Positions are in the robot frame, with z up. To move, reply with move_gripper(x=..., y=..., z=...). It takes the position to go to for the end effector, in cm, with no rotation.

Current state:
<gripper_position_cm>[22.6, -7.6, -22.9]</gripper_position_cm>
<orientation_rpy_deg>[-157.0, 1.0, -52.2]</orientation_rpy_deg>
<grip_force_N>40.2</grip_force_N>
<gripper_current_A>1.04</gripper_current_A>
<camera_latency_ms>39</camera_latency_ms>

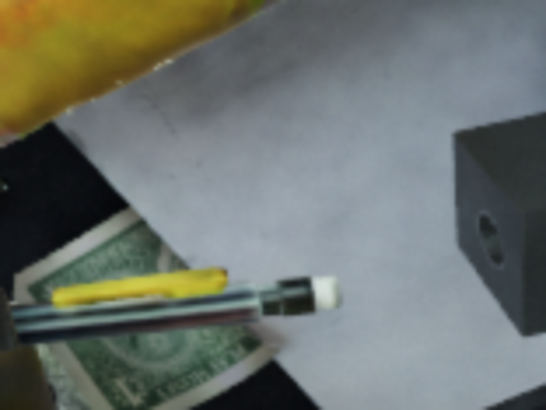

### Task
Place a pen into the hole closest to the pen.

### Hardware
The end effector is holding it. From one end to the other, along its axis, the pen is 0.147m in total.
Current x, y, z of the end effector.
[22.6, -7.6, -22.9]
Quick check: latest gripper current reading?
1.04 A
